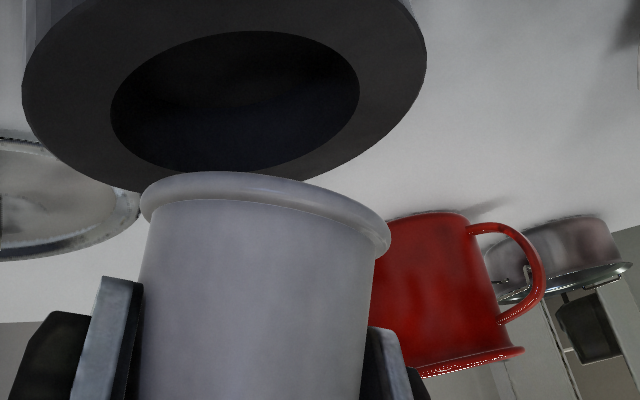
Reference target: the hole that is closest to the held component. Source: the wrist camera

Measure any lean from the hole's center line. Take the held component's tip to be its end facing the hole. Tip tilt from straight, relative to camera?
4° toward the camera.
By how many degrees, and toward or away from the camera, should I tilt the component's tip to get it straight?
4 degrees, away from the camera.
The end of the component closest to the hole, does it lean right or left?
It leans right.
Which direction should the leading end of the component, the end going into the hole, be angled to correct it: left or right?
left
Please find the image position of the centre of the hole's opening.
[241, 117]
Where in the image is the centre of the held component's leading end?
[269, 216]
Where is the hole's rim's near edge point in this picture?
[224, 32]
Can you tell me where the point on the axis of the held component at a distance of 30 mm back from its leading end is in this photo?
[241, 381]
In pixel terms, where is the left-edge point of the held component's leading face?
[148, 200]
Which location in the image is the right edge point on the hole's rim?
[359, 98]
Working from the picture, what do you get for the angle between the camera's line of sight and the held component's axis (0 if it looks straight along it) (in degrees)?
73 deg
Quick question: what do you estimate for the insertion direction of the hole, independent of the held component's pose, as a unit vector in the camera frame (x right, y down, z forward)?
[-0.21, -0.90, 0.38]
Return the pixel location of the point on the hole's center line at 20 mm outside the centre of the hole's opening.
[256, 205]
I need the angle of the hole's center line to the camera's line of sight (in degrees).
57 deg
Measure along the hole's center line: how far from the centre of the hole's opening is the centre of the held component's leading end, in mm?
22.3 mm
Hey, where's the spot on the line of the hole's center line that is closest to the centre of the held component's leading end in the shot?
[258, 216]
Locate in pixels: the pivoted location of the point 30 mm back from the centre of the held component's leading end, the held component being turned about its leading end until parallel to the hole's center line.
[299, 378]
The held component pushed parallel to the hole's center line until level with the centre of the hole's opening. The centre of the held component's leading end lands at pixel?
[250, 118]
